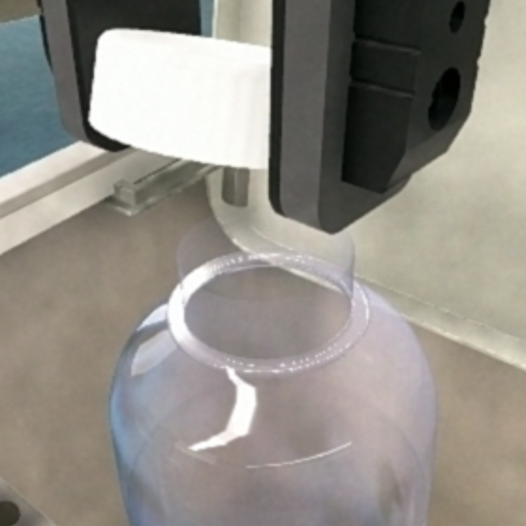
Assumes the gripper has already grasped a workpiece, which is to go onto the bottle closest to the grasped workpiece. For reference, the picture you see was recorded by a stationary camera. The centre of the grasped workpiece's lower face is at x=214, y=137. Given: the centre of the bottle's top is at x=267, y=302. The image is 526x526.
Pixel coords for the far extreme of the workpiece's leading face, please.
x=210, y=116
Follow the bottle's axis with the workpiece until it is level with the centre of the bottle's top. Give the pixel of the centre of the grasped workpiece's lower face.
x=229, y=311
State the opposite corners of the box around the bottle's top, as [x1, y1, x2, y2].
[165, 247, 371, 372]
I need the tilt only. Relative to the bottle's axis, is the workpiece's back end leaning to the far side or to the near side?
Far side
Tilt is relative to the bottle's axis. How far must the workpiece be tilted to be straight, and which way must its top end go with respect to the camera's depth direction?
14 degrees, top end toward the camera
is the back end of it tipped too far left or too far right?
right
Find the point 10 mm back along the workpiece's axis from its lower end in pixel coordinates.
x=226, y=56
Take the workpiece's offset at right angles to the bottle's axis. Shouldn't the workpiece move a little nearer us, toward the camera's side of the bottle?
No
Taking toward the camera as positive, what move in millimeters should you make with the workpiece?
-1.5 mm
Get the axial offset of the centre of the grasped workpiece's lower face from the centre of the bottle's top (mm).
28.1
